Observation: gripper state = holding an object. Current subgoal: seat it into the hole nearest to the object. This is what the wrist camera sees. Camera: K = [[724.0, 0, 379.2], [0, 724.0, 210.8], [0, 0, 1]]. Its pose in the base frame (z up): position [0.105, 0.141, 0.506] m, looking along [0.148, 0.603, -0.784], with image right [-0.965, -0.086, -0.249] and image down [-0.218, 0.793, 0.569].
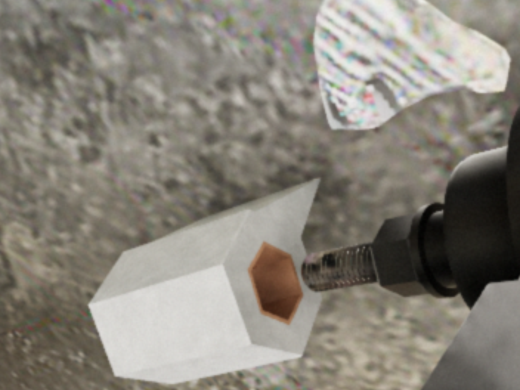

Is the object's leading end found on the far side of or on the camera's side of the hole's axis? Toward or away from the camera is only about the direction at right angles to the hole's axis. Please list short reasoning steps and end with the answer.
Leading end at (311, 273), hole at (276, 283)
Gap along the axis ≈ 6.4 mm
Pushed straight in, it lands at (285, 280)
Its miss has a component of 9.5 px away from the camera
Scale that way ≈ 3.04 px/mm
Offset = 9.5 / 3.04 = 3.1 mm
Final answer: Far side
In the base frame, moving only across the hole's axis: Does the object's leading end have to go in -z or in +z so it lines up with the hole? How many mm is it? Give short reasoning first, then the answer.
Move down in the image ≈ 0.1 mm, along [-0.47, 0.71, 0.53]
Move away from the camera ≈ -3.1 mm, along [-0.29, 0.44, -0.85]
z: 0.1 × 0.53 + -3.1 × -0.85 = 2.7 mm
Final answer: +z, 2.7 mm
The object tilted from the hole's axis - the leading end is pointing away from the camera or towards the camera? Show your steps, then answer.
If it were straight, the object would be seen about 56° from end-on
It's seen about 49° from end-on
Its rear end leans 56 - 49 = 7° towards the camera, so its leading end points away from the camera
Final answer: Away
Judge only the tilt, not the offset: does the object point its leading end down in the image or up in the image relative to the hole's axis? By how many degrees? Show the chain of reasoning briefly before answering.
Leading end at (311, 273)
30 mm back along its center line: (443, 249)
If it were straight, that would be at (449, 235)
The difference has a component of 12.4 px down in the image
At about 5.78 px/mm, that's 12.4 / 5.78 = 2.1 mm
Its rear end leans asin(2.1 / 30) = 4° that way, so its leading end points up in the image
Final answer: Up, 4 degrees
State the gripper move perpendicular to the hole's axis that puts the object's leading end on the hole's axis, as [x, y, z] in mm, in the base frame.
[0.9, -1.3, 2.7]
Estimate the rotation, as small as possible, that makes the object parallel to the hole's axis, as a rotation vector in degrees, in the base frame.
[5, -7, 0]
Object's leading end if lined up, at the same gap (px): (302, 275)
